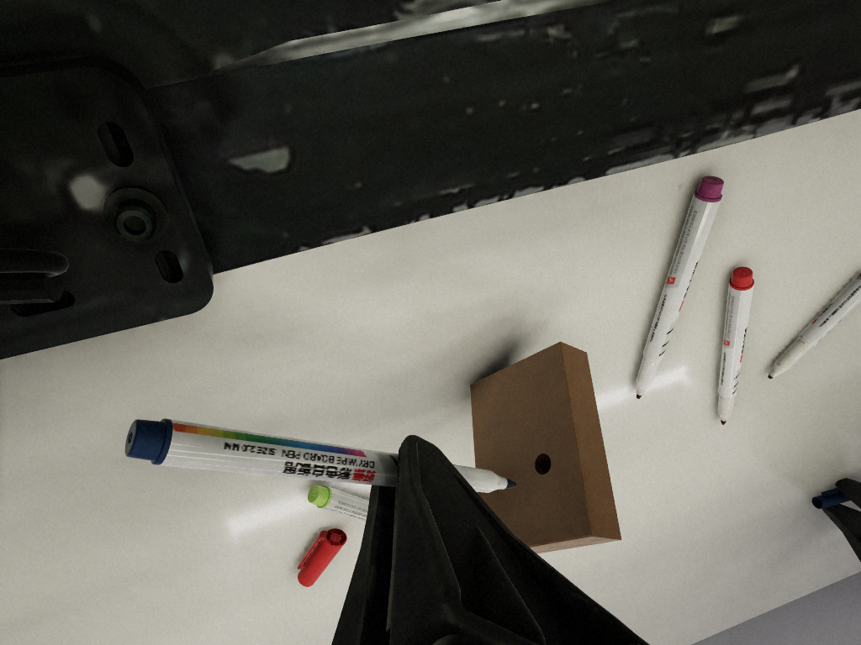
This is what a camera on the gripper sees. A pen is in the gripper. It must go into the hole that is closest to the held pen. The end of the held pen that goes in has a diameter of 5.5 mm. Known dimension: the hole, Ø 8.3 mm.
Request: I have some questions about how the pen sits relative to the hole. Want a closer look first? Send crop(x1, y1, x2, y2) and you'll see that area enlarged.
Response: crop(460, 430, 590, 560)
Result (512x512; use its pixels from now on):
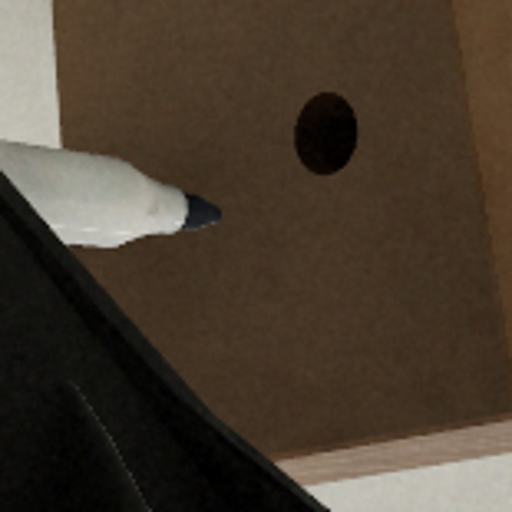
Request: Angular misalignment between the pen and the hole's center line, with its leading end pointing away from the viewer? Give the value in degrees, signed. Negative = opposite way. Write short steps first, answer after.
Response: If it were straight, the pen would be seen about 44° from end-on
It's seen about 41° from end-on
Its rear end leans 44 - 41 = 3° toward the viewer, so its leading end points away from the viewer
Final answer: 3
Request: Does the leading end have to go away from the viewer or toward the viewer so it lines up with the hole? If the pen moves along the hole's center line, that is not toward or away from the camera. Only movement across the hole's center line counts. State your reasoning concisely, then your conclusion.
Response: Leading end at [218, 215], hole at [325, 133]
Gap along the axis ≈ 14.2 mm
Pushed straight in, it lands at [316, 233]
Its miss has a component of 5.9 px toward the viewer
Scale that way ≈ 7.63 px/mm
Offset = 5.9 / 7.63 = 0.8 mm
Final answer: away
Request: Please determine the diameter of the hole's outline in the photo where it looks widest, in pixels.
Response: 84 px
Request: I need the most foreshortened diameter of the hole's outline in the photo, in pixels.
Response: 63 px
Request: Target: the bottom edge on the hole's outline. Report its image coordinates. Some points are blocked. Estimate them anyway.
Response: [319, 175]
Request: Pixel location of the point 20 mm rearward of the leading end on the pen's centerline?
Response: [73, 197]
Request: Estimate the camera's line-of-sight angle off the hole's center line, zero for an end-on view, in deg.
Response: 42 degrees
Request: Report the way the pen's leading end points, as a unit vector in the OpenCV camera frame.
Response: [0.76, 0.26, 0.60]
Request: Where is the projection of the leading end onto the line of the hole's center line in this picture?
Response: [229, 112]
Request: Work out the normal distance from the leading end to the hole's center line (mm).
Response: 9.8 mm
